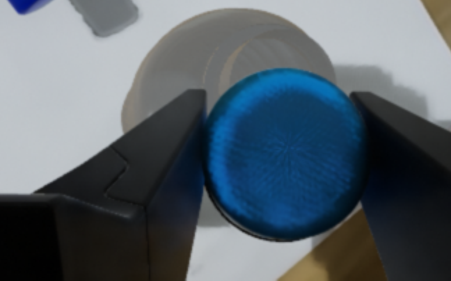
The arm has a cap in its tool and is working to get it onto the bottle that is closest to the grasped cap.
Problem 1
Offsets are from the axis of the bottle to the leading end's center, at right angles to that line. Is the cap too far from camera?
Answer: No
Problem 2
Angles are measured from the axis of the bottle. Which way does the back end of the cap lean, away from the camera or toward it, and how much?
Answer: Toward the camera, 15 degrees.
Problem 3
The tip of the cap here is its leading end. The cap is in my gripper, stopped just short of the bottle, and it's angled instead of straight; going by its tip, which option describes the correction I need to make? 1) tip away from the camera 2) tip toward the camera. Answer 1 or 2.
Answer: 2
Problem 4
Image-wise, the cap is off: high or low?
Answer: Low
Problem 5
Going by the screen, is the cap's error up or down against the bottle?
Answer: The error is down on the screen.
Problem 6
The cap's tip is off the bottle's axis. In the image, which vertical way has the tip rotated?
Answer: Down
